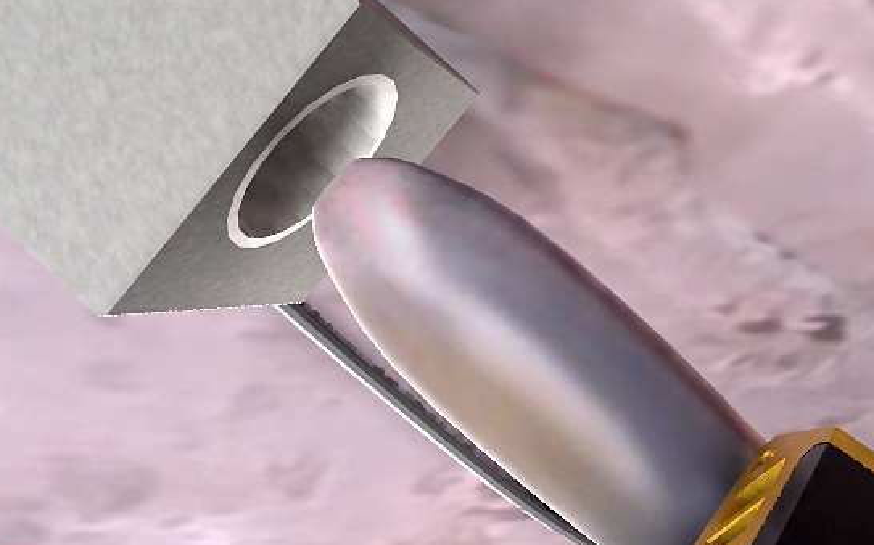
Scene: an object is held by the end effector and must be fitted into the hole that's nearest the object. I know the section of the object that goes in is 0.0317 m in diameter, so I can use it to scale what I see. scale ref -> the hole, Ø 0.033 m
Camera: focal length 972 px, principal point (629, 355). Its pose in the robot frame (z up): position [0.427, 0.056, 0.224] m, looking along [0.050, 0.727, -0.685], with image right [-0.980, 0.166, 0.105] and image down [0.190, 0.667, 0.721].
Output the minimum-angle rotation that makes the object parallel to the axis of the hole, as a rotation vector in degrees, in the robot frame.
[6, 3, 3]

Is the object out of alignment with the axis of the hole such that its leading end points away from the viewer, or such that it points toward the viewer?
Toward

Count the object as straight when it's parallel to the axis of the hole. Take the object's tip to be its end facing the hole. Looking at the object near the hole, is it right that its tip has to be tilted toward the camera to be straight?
No

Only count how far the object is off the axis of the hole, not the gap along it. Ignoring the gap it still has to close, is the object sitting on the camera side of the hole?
Yes

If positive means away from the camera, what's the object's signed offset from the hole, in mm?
-9.6 mm

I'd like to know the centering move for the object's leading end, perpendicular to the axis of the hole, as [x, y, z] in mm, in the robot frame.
[0.8, 7.2, -6.3]
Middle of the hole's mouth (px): (316, 163)
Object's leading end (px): (338, 185)
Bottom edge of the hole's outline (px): (246, 236)
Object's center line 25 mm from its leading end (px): (459, 293)
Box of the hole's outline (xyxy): [238, 84, 387, 238]
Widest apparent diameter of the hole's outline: 201 px
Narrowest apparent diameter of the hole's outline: 76 px
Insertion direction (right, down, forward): [-0.74, -0.67, 0.01]
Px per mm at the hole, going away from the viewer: 2.3
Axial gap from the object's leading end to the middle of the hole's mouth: 8.6 mm
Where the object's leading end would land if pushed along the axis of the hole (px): (298, 148)
